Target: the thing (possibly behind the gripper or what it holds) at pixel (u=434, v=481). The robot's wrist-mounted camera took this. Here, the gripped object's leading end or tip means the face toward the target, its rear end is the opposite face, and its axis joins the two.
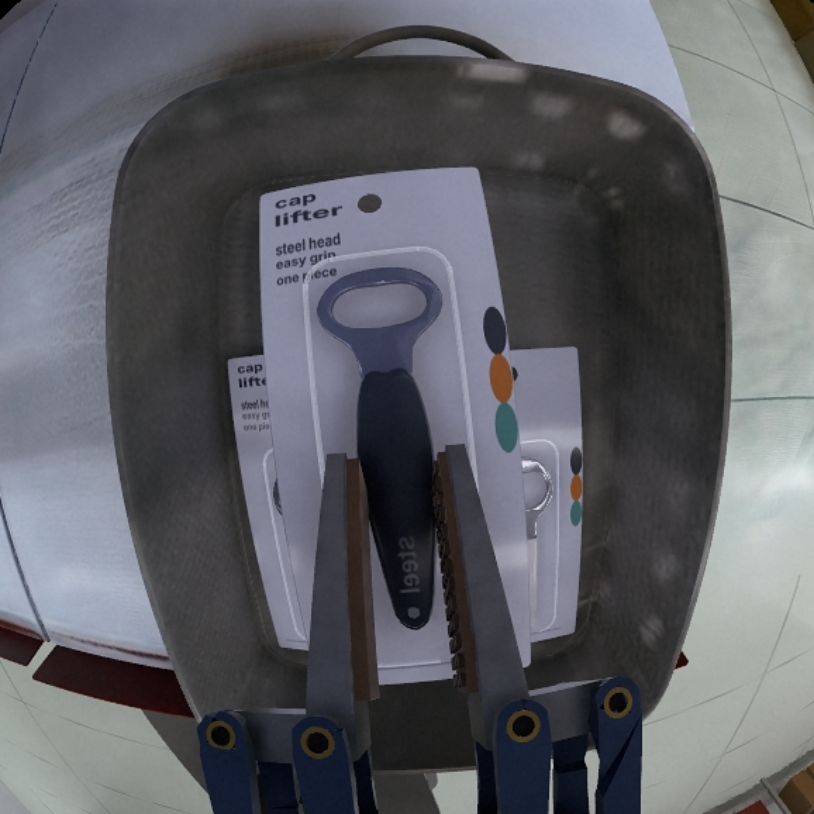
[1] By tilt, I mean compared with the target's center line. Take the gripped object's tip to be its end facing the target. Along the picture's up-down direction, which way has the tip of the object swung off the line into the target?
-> Downward
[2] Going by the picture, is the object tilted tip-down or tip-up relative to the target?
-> tip-down
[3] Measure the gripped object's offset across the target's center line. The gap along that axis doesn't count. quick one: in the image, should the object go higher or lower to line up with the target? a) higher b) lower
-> b
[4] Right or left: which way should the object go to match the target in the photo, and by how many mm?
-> Right, 12.7 mm
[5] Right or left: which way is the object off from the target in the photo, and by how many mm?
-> Left, 12.7 mm
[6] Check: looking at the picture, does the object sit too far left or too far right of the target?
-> Too far left
